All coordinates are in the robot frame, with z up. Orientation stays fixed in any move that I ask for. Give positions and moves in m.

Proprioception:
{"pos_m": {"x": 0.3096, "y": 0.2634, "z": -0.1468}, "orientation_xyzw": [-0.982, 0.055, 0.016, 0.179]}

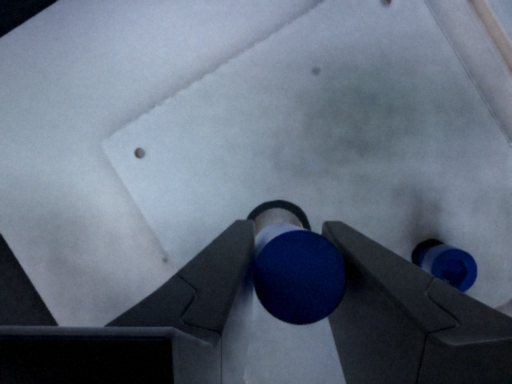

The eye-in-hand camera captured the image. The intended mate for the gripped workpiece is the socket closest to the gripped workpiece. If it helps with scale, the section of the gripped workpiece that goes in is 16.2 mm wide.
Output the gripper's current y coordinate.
0.2634
